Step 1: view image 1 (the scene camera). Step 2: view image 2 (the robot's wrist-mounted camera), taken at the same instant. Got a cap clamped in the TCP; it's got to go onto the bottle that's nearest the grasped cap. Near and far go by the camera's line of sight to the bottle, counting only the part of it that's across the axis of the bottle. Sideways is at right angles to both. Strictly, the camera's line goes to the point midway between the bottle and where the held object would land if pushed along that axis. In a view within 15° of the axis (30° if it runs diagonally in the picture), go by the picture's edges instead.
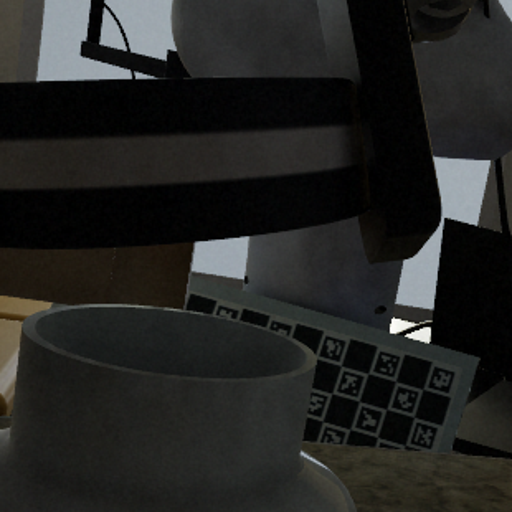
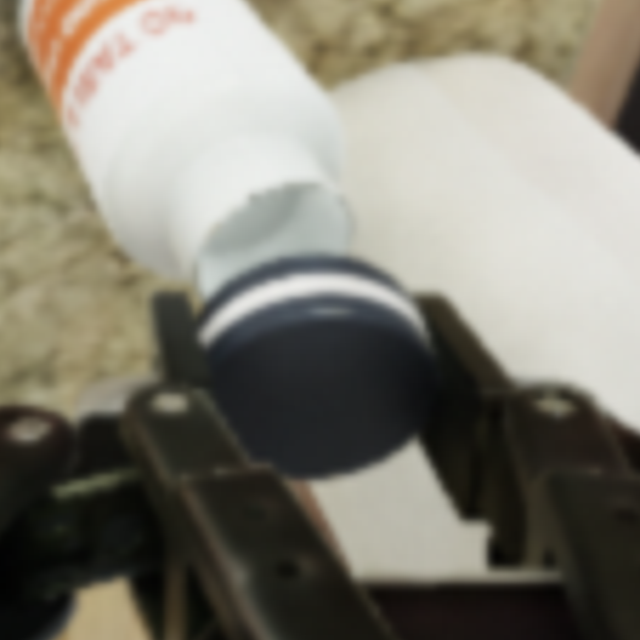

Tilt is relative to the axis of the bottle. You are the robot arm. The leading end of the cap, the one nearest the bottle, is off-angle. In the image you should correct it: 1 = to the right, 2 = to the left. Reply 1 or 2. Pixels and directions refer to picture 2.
2
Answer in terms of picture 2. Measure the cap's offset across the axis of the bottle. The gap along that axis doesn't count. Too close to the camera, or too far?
Too far.
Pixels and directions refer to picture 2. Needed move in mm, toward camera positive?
5 mm
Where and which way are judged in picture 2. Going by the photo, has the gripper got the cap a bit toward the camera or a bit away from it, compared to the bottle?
A bit away from the camera, 5 mm.
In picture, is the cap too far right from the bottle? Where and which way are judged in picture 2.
No
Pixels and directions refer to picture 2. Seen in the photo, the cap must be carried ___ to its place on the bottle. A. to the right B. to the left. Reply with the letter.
A
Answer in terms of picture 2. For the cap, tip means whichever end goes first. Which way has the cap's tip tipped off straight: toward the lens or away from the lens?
Away from the lens, by 10°.
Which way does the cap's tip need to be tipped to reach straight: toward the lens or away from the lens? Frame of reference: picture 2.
Toward the lens, by 10°.
